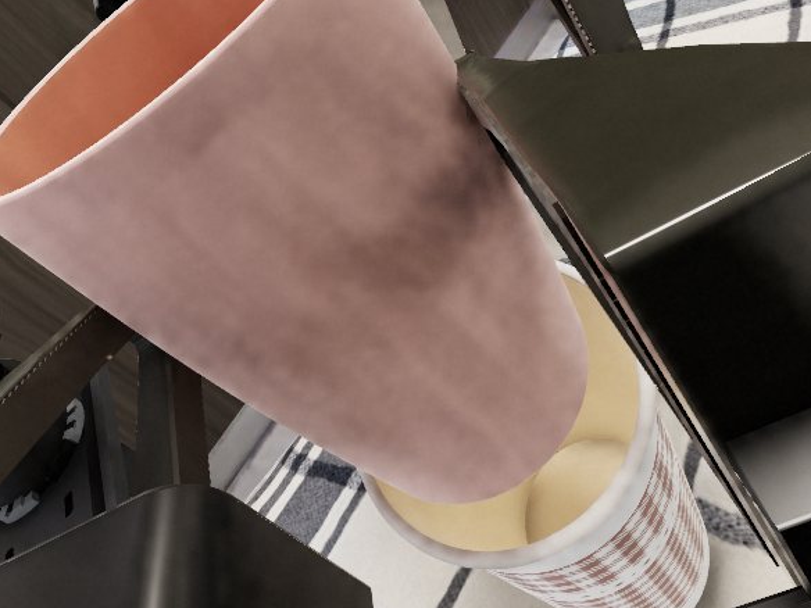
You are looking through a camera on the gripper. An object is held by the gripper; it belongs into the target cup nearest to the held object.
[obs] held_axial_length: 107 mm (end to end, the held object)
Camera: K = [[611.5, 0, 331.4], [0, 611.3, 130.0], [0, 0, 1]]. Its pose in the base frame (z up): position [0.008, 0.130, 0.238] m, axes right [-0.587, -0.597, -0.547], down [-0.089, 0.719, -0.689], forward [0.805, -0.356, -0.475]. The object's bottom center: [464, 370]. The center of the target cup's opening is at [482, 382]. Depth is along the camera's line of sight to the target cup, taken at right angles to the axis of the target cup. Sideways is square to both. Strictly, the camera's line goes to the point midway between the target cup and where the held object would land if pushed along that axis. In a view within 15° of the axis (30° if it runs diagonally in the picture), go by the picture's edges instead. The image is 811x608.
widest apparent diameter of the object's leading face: 253 px
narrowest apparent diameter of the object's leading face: 216 px
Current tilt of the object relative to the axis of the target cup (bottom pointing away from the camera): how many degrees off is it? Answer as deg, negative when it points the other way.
-0.4
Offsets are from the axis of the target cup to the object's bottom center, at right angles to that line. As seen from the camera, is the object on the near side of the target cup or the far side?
far
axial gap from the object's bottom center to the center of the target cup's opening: 4 mm
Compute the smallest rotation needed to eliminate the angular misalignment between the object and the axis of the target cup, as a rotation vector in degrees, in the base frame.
[0, -1, 0]
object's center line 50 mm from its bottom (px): [349, 243]
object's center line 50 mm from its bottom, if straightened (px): [351, 242]
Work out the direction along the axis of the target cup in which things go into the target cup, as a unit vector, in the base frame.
[0.00, 0.00, -1.00]
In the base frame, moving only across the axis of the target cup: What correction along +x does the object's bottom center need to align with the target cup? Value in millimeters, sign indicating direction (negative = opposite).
-3
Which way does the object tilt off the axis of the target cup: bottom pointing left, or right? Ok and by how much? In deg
right, 0.5 deg
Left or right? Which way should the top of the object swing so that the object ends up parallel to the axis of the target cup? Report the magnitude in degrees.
right, 0.5 deg
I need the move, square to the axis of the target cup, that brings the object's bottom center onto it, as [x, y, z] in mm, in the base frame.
[-3.1, -0.4, 0.0]
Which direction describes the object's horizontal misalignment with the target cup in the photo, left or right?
Left
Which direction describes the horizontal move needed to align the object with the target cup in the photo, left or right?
Right
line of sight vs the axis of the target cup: 36.3 deg
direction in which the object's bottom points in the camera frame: [0.56, 0.69, 0.47]
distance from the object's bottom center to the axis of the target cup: 3 mm
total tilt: 0.6 deg
